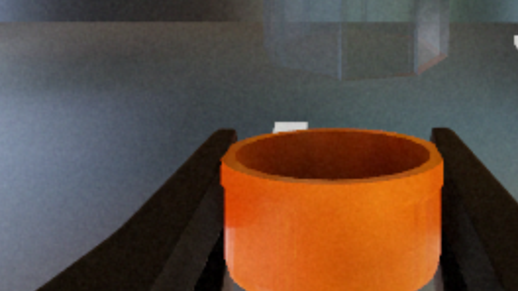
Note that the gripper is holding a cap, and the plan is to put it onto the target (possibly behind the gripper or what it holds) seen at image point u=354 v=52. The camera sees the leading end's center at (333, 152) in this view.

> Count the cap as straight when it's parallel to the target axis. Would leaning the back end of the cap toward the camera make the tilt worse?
Yes

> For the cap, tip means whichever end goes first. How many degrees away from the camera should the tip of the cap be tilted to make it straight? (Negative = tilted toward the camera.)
-10°

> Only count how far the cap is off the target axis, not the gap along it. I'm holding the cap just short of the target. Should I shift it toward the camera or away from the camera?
I should shift it away from the camera.

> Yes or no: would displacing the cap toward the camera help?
No

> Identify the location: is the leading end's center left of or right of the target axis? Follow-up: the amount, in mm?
2.9 mm left

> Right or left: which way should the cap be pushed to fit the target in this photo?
It should be pushed to the right.

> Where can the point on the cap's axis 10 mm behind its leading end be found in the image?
(333, 222)

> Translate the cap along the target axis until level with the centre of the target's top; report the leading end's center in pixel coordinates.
(333, 56)
